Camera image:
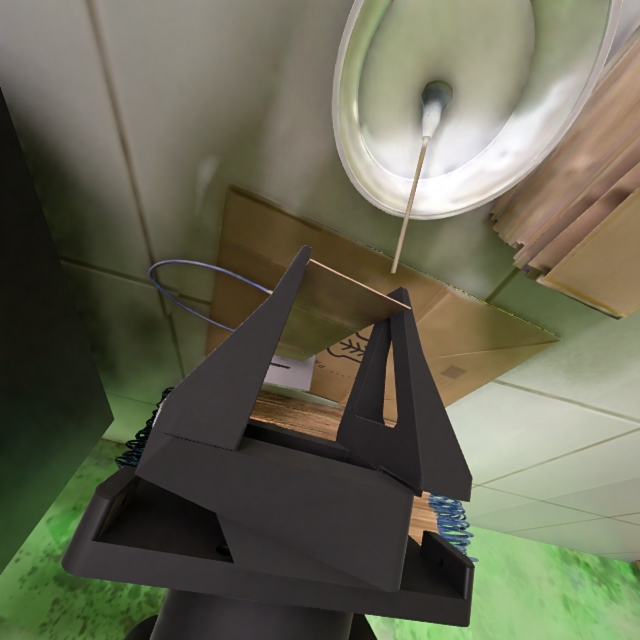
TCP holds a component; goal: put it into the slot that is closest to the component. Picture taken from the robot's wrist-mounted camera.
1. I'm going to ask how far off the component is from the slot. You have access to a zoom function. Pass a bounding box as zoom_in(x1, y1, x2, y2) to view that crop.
zoom_in(240, 260, 390, 410)
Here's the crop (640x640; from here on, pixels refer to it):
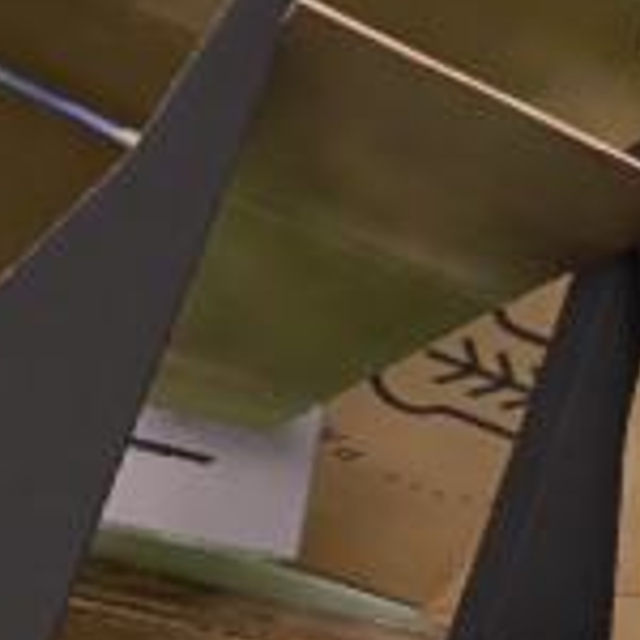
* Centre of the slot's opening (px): (110, 435)
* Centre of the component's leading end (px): (170, 409)
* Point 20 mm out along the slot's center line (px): (117, 424)
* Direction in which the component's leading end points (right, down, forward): [-0.34, 0.30, 0.89]
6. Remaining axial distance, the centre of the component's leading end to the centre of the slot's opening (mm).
Unclear when looking along the axis: about 0 to 18 mm. A look from the side would settle it.
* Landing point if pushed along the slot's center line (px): (167, 413)
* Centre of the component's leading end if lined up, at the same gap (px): (112, 432)
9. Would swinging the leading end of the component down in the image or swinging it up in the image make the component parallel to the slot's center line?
Up
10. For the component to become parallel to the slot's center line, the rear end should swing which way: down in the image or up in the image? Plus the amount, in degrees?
Down, 3 degrees
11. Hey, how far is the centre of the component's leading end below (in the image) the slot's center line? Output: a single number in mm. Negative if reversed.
-5.3
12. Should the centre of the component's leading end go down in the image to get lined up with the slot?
Yes
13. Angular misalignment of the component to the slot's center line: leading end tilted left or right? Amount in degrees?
Left, 4 degrees
